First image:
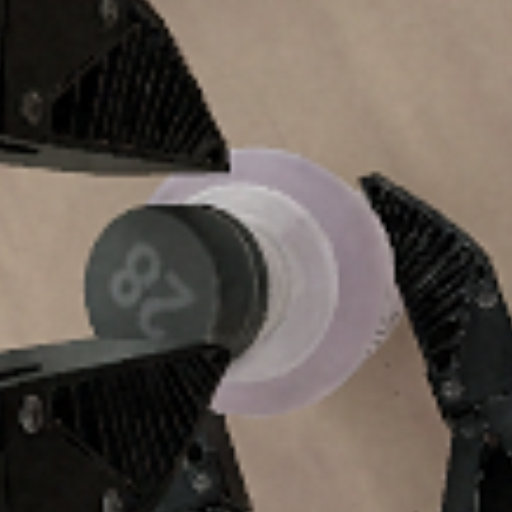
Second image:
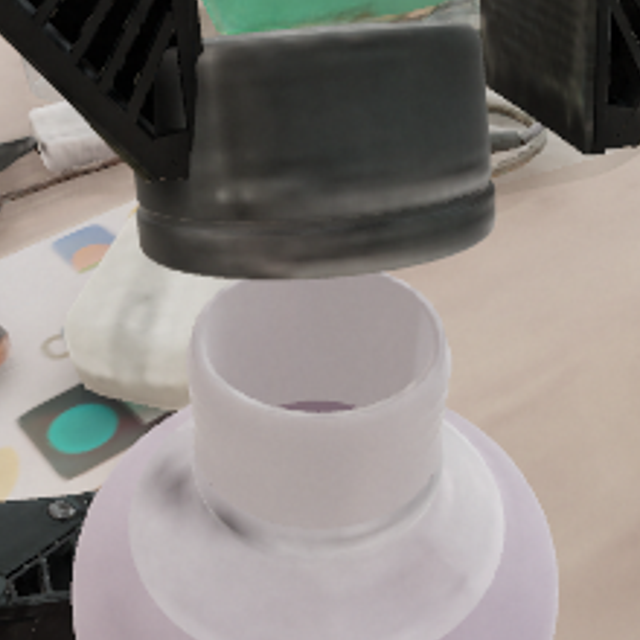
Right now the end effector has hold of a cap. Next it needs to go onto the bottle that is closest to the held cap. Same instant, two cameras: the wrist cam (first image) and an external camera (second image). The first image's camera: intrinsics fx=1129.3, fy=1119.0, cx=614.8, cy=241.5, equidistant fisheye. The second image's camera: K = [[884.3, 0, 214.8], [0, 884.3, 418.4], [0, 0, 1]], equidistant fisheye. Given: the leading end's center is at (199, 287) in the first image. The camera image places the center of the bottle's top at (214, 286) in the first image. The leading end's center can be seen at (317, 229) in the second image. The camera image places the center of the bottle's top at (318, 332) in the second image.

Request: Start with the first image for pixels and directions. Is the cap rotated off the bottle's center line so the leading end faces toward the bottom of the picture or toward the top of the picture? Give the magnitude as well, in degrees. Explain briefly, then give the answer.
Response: Leading end at (199, 287)
10 mm back along its center line: (169, 289)
If it were straight, that would be at (186, 288)
The difference has a component of 1.2 px toward the bottom of the picture
At about 5.7 px/mm, that's 1.2 / 5.7 = 0.2 mm
Its back end leans asin(0.2 / 10) = 1° that way, so its leading end points toward the top of the picture
So: Up, 1 degree
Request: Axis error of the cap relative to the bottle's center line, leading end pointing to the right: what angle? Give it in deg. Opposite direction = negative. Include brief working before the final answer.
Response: Leading end at (199, 287)
10 mm back along its center line: (169, 289)
If it were straight, that would be at (186, 288)
The difference has a component of 17.8 px to the left
At about 5.45 px/mm, that's 17.8 / 5.45 = 3.3 mm
Its back end leans asin(3.3 / 10) = 19° that way, so its leading end points to the right
So: 19
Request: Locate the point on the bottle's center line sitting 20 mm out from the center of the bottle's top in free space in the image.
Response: (191, 288)
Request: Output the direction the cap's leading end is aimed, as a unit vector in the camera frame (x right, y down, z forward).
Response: [0.18, 0.00, 0.98]
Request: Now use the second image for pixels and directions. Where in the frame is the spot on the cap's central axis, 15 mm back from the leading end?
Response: (302, 56)
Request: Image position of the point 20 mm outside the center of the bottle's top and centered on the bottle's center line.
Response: (317, 140)
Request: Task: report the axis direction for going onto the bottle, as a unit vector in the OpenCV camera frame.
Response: [0.07, 0.71, 0.70]
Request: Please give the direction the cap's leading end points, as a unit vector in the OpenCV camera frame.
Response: [0.11, 0.89, 0.43]
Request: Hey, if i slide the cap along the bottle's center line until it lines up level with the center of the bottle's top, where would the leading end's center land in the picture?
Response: (317, 327)
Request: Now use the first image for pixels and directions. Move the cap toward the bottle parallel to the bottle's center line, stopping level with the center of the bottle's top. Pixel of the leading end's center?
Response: (211, 286)
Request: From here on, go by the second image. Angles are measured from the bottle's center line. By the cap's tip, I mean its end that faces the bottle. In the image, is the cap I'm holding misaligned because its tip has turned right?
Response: Yes
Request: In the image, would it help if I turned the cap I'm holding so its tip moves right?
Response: No
